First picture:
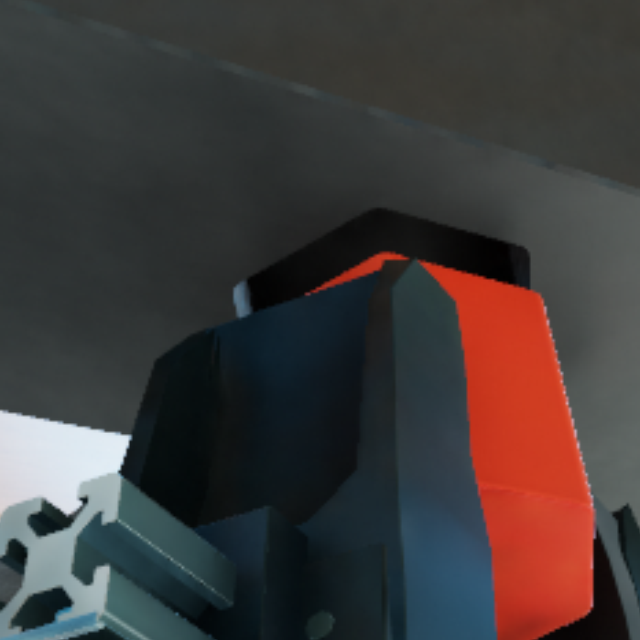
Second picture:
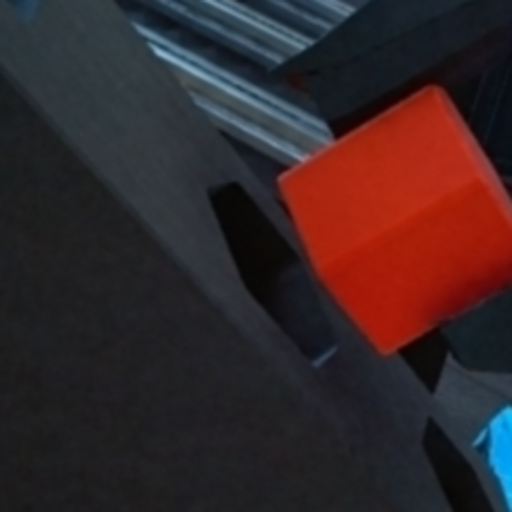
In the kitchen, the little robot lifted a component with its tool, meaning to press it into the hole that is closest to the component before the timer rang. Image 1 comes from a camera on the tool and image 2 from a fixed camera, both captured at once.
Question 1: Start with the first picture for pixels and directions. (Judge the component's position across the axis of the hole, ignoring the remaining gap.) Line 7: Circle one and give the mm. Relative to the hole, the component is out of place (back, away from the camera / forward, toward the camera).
Forward, toward the camera, 4 mm

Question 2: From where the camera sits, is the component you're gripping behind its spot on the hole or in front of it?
In front
